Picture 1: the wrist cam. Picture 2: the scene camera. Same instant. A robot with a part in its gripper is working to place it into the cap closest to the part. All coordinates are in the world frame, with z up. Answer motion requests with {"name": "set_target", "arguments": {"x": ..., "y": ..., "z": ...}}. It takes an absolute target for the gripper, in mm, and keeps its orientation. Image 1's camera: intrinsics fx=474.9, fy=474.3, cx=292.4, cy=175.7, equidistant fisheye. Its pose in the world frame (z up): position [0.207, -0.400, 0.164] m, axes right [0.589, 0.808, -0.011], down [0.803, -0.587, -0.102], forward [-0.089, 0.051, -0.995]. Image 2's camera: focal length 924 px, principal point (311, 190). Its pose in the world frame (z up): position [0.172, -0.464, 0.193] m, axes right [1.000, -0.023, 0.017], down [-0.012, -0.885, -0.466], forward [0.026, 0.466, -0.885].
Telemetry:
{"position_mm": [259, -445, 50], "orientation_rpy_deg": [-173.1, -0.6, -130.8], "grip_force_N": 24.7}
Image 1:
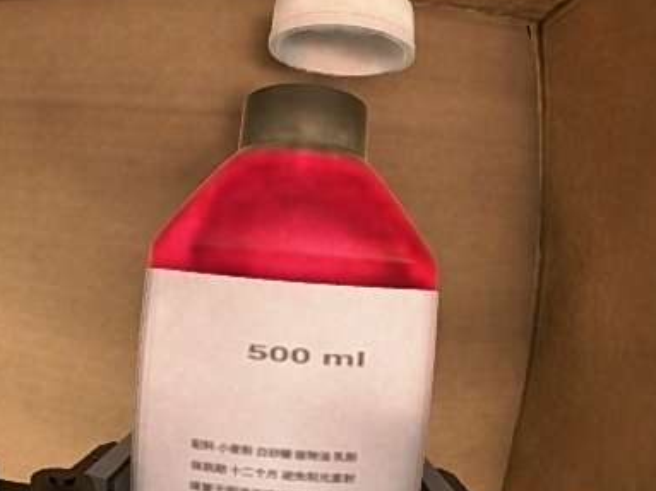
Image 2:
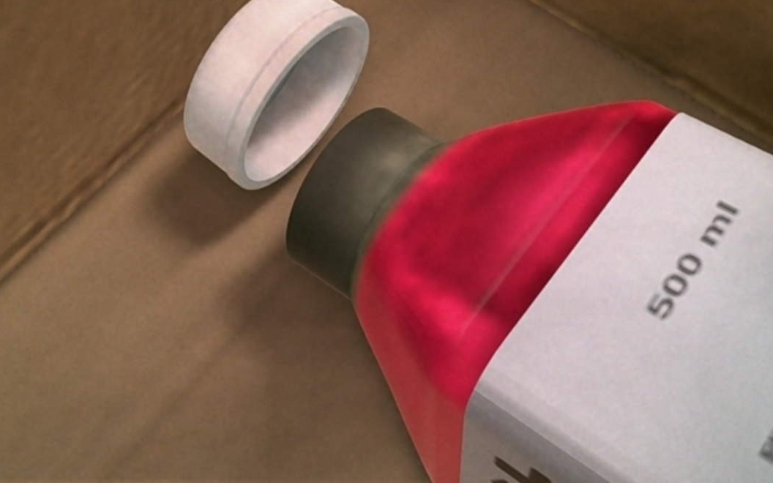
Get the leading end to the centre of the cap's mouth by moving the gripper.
{"name": "set_target", "arguments": {"x": 252, "y": -427, "z": 52}}
